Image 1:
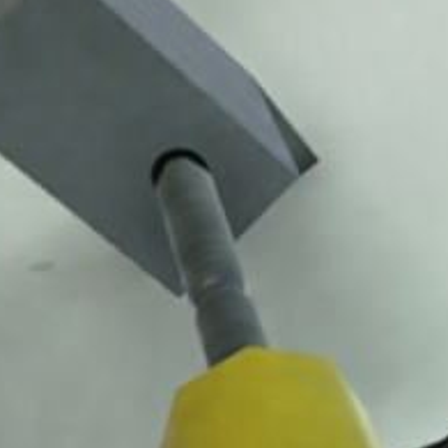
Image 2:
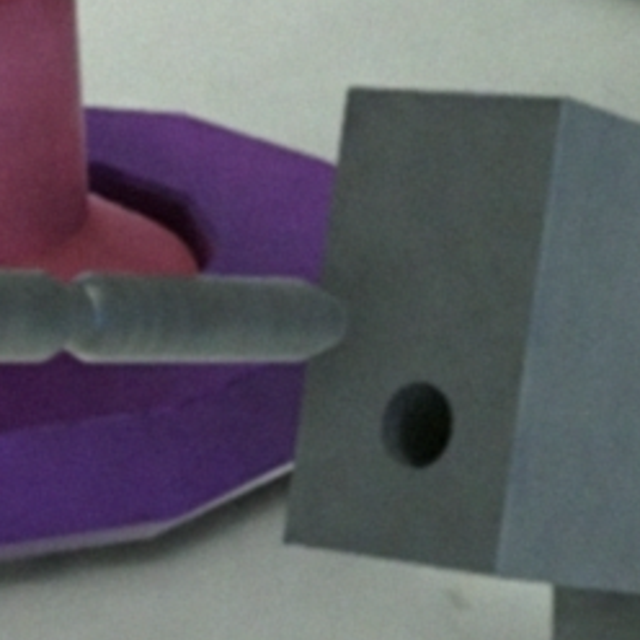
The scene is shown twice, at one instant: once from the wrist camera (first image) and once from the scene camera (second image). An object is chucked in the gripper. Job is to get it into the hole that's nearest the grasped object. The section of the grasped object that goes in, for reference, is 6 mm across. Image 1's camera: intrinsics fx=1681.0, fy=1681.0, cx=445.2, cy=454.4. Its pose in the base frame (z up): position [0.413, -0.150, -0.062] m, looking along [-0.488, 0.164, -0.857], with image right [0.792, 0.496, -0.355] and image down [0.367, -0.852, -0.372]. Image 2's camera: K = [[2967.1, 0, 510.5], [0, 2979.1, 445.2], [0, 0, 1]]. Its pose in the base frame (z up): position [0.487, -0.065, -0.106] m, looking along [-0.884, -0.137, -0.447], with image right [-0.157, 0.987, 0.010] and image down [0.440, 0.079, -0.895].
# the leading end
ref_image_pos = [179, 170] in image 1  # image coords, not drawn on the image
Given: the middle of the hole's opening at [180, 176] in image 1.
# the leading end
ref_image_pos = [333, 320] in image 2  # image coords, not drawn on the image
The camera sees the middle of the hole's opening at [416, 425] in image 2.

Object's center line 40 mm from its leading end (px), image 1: [246, 381]
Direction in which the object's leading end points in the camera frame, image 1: [-0.27, -0.60, 0.75]
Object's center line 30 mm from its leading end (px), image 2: [31, 315]
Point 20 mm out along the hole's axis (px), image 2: [262, 398]
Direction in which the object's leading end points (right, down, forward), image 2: [0.62, -0.02, 0.79]
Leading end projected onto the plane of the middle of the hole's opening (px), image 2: [468, 350]
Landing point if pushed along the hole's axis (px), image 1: [162, 117]
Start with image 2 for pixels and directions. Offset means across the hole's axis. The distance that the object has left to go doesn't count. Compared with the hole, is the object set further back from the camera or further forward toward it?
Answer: Further forward
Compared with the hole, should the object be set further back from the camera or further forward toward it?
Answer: Further back
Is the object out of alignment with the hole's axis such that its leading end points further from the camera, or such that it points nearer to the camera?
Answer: Nearer
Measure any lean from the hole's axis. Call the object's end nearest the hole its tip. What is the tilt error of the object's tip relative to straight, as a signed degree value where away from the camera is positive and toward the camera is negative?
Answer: -4°
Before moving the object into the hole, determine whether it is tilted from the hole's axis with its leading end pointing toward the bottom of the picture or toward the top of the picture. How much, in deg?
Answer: Up, 7°
